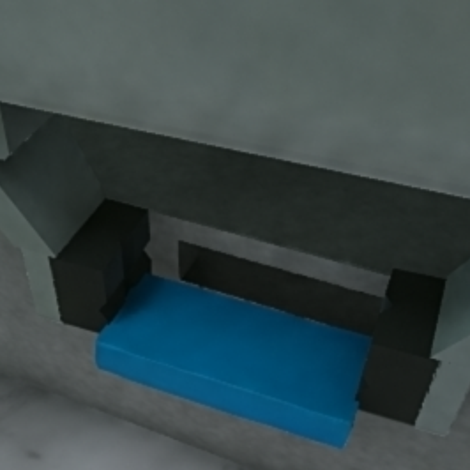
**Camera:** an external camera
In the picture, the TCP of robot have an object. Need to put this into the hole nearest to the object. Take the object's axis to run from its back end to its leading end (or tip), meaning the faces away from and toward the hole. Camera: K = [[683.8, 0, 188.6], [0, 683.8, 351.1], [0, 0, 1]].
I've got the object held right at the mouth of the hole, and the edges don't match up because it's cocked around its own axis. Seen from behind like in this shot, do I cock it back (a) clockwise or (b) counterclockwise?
b

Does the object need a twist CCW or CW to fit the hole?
It needs a 2° twist CCW.

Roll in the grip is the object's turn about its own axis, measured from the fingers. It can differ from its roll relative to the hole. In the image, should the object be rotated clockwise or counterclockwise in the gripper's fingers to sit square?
counterclockwise

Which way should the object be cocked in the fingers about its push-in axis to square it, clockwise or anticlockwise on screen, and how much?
anticlockwise, 2°

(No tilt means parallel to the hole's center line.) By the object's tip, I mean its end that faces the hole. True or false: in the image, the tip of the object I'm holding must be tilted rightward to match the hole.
True

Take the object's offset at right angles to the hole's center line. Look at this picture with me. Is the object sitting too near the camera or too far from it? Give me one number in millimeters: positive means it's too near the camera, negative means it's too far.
+2.8 mm

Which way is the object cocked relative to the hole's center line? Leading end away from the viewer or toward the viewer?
away

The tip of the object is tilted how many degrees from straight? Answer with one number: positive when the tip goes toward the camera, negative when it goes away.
-2°

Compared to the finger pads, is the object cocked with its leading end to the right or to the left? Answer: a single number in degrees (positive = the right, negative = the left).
0

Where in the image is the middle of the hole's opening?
[287, 292]

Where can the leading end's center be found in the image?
[253, 317]

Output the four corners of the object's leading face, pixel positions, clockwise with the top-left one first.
[142, 271], [378, 338], [369, 366], [143, 299]

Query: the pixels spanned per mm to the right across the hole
5.2

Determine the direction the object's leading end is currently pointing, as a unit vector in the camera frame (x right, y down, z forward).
[0.37, -0.66, 0.65]

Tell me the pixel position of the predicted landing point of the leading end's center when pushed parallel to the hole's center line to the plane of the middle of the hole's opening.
[278, 274]
